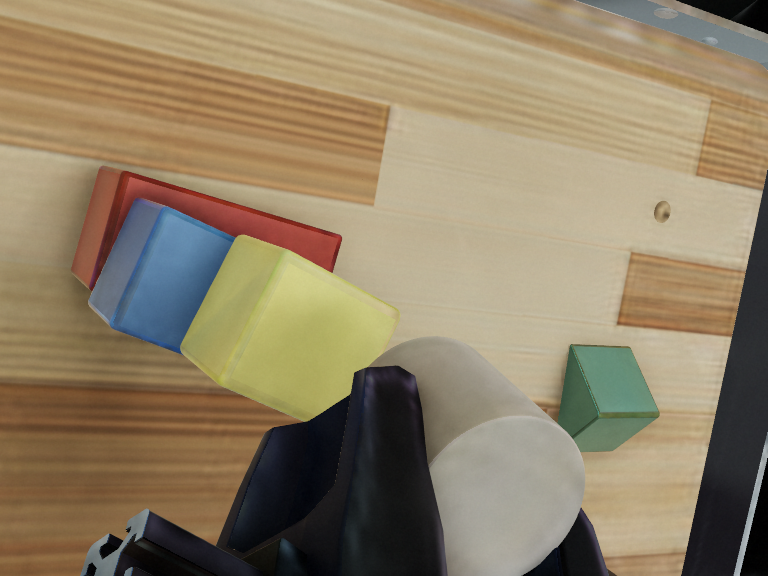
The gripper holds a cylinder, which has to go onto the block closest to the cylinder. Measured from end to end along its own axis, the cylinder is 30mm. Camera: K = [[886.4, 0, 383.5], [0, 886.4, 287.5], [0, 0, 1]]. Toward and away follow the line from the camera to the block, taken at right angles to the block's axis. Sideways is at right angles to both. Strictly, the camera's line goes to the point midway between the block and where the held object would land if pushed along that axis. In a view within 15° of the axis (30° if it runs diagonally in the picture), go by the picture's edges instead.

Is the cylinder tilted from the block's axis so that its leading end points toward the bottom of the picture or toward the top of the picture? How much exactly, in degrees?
up, 12°
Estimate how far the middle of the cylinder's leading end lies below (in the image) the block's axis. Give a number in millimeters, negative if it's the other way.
0.8
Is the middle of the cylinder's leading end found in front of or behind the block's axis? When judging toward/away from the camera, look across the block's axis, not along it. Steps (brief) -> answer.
Leading end at x=421, y=411, block at x=316, y=347
Gap along the axis ≈ 30.3 mm
Pushed straight on, it lands at x=344, y=368
Its miss has a component of 34.5 px away from the viewer
Scale that way ≈ 4.41 px/mm
Offset = 34.5 / 4.41 = 7.8 mm
So: behind
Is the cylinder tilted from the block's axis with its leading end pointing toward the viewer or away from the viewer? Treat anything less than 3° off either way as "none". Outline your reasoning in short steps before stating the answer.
Leading end at x=421, y=411
20 mm back along its center line: x=470, y=470
If it were straight, that would be at x=487, y=449
The difference has a component of 3.1 px toward the viewer
At about 5.14 px/mm, that's 3.1 / 5.14 = 0.6 mm
Its tail end leans asin(0.6 / 20) = 2° that way, so its leading end points away from the viewer
So: none
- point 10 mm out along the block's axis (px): x=338, y=359
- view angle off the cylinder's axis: 35°
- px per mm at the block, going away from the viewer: 4.5
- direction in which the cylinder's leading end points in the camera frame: [-0.34, -0.32, 0.88]
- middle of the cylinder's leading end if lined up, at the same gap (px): x=390, y=388
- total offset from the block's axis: 7.9 mm
